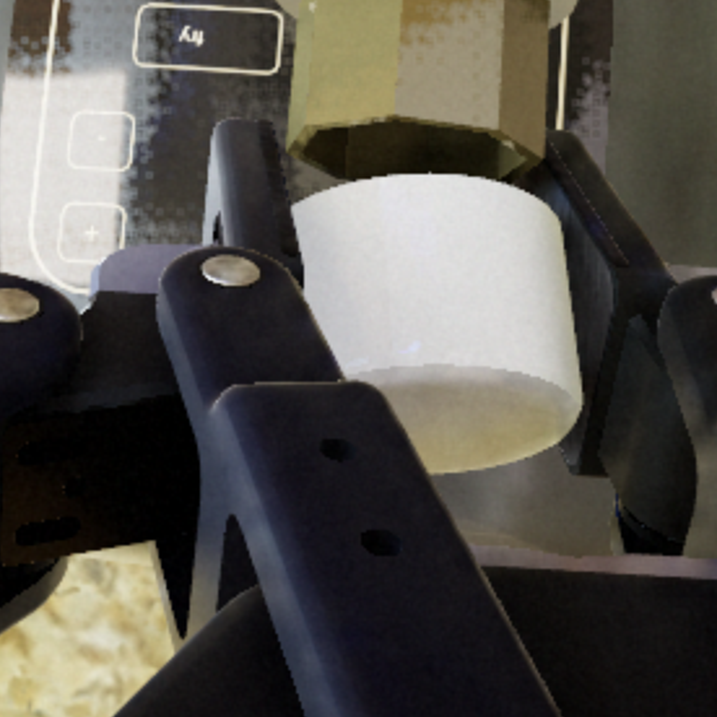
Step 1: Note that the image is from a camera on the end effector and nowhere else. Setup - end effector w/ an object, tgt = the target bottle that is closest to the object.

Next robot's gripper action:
Tilt the object's rear end 8 degrees to the left and 13 degrees further from the camera, pivoting on its leading end. Shift the object 9.4 mm nearer to the camera. Then guide it straight on.

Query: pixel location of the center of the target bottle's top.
(411, 155)

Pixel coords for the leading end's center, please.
(408, 246)

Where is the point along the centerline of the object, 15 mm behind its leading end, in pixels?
(420, 382)

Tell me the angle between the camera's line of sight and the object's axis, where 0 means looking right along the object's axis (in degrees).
63 degrees

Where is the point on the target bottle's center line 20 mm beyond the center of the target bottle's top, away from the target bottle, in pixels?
(398, 354)

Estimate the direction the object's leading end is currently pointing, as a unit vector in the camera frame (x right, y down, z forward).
[0.04, -0.85, 0.52]

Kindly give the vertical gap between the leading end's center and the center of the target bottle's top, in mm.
7.1 mm

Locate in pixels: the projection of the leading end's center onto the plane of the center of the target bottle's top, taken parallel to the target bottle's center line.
(412, 181)

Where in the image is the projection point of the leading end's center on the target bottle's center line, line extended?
(407, 224)
